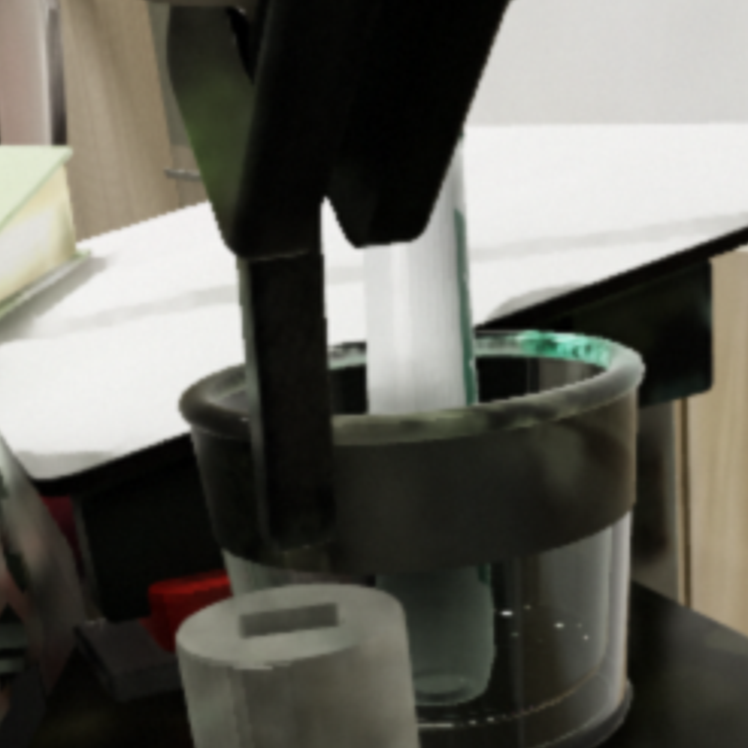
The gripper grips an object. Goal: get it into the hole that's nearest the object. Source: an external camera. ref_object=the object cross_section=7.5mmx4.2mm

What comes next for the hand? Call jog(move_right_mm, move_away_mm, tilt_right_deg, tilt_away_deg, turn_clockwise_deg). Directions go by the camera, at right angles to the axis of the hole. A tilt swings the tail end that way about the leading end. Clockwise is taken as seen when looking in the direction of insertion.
jog(-2.2, -1.5, -4, 13, 20)
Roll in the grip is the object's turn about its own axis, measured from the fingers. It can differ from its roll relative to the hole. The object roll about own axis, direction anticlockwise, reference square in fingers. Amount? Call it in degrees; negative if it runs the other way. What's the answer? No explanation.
4
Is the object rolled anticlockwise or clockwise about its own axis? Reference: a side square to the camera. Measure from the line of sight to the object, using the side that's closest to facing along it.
Anticlockwise
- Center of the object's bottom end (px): (299, 540)
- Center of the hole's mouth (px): (290, 620)
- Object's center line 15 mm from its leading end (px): (290, 407)
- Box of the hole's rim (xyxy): [237, 602, 344, 639]
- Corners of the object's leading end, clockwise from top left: (259, 539), (323, 524), (339, 540), (274, 556)
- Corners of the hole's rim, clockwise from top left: (237, 614), (339, 602), (344, 625), (238, 639)
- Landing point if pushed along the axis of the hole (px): (310, 613)
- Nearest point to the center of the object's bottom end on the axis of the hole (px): (279, 546)
